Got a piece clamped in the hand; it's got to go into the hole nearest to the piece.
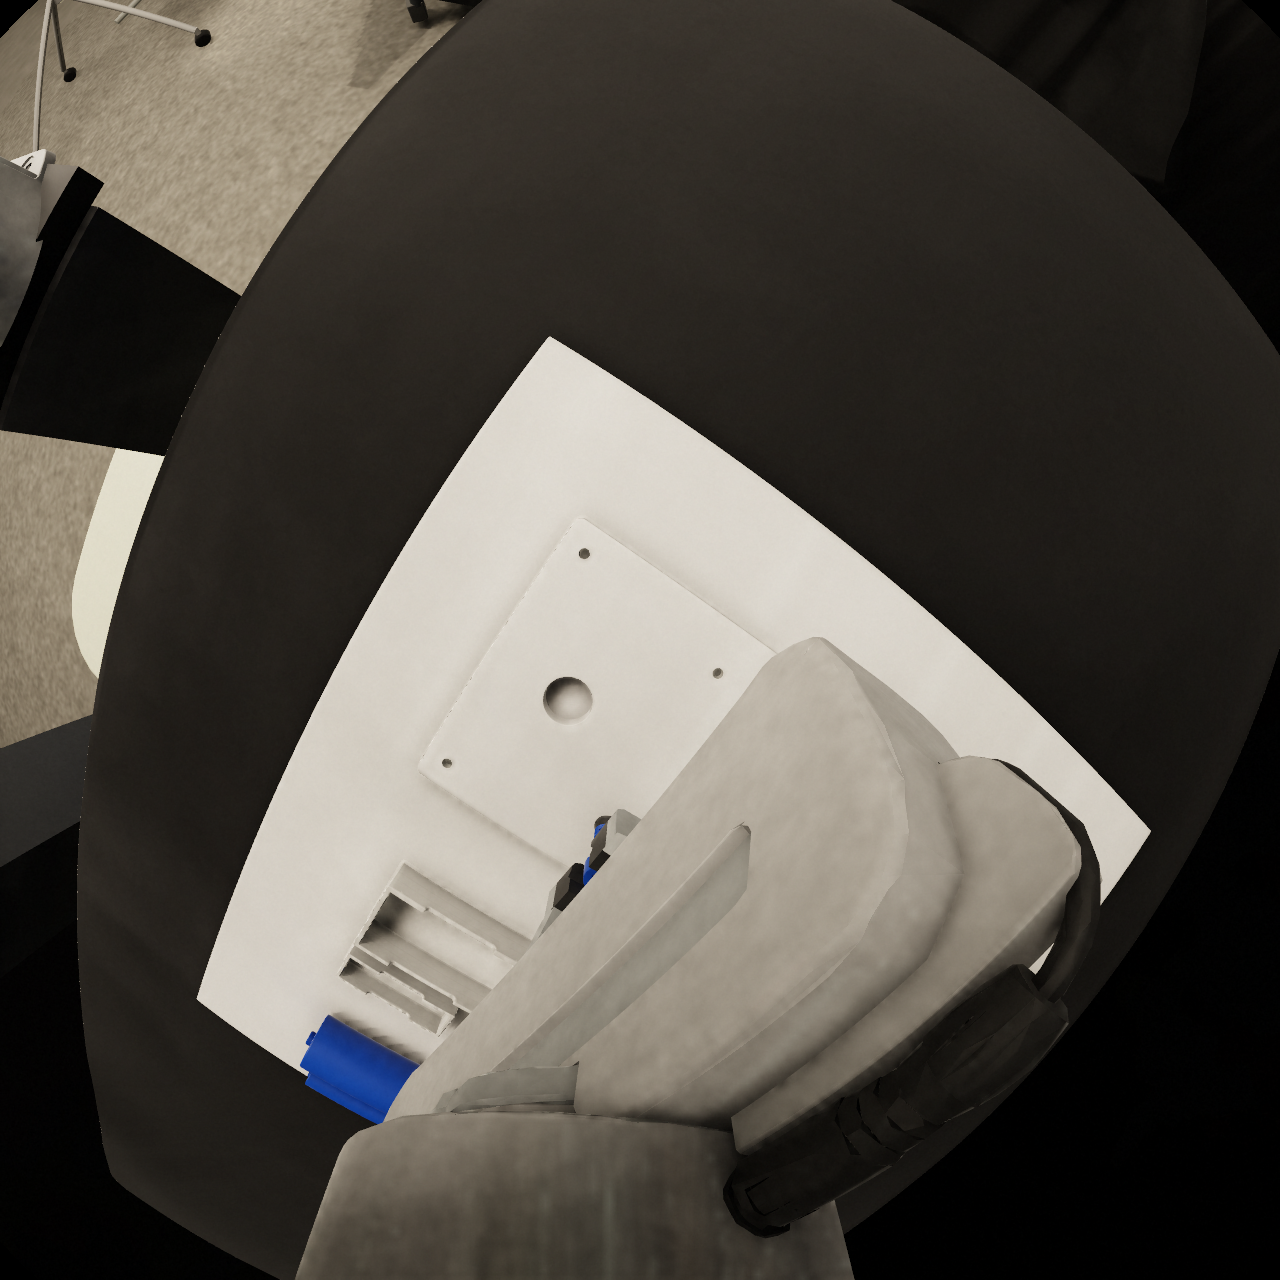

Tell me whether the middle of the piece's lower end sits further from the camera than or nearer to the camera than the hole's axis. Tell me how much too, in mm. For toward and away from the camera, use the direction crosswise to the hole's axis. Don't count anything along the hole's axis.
nearer, 2 mm
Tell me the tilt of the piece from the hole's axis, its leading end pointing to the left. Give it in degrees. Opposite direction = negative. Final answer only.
0
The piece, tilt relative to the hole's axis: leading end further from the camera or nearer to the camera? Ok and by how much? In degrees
nearer, 7 degrees
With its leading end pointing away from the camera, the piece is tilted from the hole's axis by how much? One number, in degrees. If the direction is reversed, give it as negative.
-7
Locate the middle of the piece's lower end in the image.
x=605, y=832
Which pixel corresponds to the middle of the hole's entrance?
x=606, y=826
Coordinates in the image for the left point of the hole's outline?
x=594, y=826
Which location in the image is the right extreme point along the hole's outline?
x=618, y=827
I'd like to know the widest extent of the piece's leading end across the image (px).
23 px
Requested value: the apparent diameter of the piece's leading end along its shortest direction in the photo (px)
19 px
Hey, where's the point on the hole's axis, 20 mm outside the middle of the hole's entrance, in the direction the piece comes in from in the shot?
x=605, y=851
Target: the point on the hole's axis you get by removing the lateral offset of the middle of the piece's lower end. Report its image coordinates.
x=606, y=837
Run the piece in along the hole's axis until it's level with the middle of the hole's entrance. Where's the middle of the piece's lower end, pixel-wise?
x=606, y=821
